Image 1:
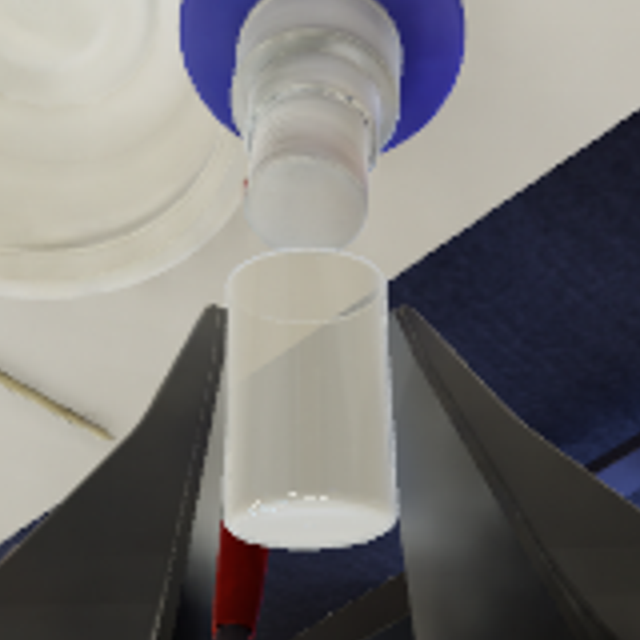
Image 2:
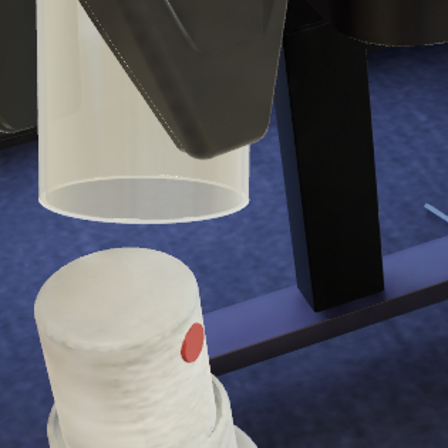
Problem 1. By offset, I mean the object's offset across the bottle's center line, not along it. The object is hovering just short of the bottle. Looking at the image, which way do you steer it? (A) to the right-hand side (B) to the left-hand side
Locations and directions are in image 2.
B

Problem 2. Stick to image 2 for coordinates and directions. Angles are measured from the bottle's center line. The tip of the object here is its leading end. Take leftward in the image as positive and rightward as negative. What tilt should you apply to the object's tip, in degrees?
-10°

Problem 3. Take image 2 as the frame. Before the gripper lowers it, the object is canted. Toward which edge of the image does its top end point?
Right

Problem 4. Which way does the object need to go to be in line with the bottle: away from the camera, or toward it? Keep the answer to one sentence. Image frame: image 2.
It needs to go toward the camera.

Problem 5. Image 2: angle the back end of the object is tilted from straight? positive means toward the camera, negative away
-20°
